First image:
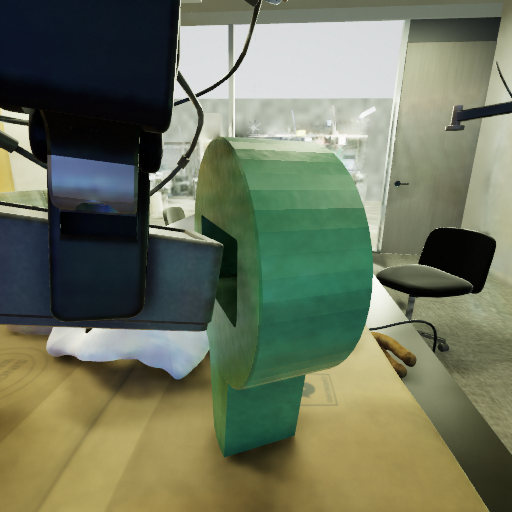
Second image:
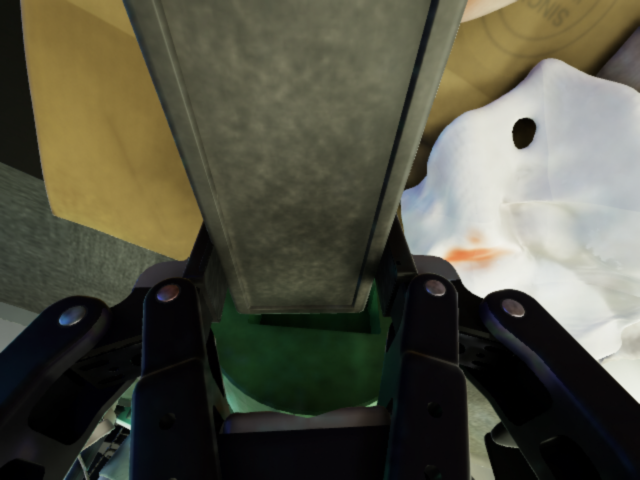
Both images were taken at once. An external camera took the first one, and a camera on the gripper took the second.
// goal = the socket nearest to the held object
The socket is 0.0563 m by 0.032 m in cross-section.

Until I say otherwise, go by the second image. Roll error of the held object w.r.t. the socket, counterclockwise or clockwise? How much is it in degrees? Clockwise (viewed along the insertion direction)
Counterclockwise, 6 deg
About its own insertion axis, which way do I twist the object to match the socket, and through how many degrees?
Clockwise, through 6 degrees.
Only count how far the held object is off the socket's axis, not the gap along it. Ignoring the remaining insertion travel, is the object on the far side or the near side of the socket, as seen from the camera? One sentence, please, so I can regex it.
It is on the far side.
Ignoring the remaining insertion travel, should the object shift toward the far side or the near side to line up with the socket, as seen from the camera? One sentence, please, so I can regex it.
It should shift toward the near side.
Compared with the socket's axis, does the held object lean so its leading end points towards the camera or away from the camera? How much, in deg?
Away, 12 deg
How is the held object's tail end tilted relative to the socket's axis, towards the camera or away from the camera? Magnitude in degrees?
Towards, 12 deg
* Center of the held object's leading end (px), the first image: (202,272)
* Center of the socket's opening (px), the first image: (216,263)
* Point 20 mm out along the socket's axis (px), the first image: (165,267)
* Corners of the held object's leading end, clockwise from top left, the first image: (195,230), (226,244), (212,332), (186,290)
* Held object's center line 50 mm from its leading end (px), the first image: (49,255)
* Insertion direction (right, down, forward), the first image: [0.93, -0.07, 0.35]
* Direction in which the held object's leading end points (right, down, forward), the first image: [0.92, 0.12, 0.38]
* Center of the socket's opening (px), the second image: (316,299)
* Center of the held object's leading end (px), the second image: (301,286)
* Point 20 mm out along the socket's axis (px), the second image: (317,267)
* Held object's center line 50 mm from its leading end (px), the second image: (300,202)
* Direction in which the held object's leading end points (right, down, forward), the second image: [-0.04, 0.65, 0.75]
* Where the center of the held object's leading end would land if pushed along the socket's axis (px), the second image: (301,297)
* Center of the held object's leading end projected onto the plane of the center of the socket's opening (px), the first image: (220,270)
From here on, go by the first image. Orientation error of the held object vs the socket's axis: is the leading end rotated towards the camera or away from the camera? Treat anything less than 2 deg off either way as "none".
Away
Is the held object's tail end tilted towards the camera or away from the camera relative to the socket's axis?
Towards
